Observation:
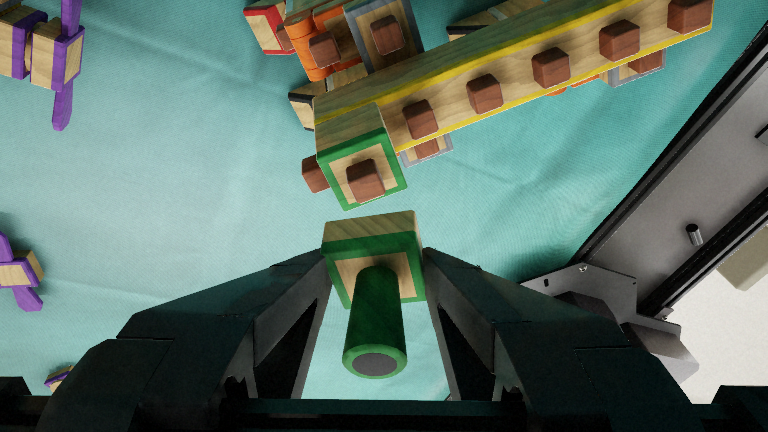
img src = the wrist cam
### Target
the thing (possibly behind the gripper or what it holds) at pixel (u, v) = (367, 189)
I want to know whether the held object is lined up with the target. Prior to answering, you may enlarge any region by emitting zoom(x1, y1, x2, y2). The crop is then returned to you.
zoom(200, 90, 470, 360)
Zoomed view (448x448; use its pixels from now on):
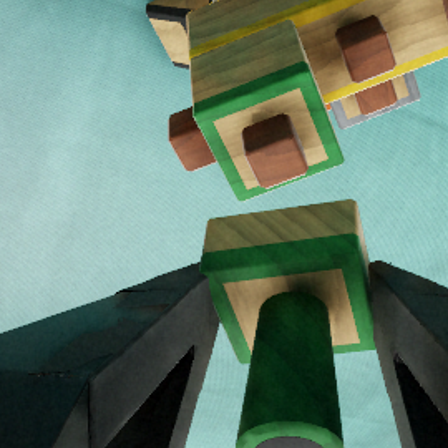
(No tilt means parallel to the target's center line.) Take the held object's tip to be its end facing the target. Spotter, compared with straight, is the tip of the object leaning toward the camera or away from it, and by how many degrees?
Toward the camera, 4°
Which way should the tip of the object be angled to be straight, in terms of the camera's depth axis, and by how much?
Away from the camera, 4°
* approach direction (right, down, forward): [-0.15, -0.60, 0.78]
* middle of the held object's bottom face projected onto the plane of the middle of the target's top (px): (277, 173)
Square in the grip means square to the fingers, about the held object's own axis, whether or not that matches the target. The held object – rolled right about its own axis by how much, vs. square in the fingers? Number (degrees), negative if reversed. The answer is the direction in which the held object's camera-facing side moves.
-12
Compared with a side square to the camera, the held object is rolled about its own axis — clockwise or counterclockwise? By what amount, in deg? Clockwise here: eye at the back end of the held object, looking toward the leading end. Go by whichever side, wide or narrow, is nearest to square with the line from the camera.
counterclockwise, 13°
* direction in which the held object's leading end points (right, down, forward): [0.01, -0.68, 0.73]
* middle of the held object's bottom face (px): (295, 257)
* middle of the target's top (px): (277, 164)
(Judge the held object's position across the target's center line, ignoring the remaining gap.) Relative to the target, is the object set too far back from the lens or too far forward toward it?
Too far back from the lens, 2.6 mm.
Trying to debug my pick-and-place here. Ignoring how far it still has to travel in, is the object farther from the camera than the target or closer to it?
Farther
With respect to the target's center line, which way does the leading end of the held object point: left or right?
right
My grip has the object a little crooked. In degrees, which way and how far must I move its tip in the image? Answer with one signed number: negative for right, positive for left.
10°
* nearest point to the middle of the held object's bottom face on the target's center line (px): (295, 248)
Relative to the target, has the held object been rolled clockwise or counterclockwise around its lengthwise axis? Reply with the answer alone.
clockwise
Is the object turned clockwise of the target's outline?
Yes.
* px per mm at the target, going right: 4.0
